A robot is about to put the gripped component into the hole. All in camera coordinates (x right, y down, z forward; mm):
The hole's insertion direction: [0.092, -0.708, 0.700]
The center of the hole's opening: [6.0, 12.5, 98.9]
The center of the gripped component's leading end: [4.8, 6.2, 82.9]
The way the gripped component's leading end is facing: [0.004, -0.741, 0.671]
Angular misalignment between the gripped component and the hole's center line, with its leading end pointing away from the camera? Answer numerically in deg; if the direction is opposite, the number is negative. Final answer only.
-2.6

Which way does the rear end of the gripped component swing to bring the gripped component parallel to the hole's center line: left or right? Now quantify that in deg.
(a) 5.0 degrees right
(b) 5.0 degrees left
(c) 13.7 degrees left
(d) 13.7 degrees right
b

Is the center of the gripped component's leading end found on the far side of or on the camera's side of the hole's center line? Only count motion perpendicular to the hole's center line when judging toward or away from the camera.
camera's side
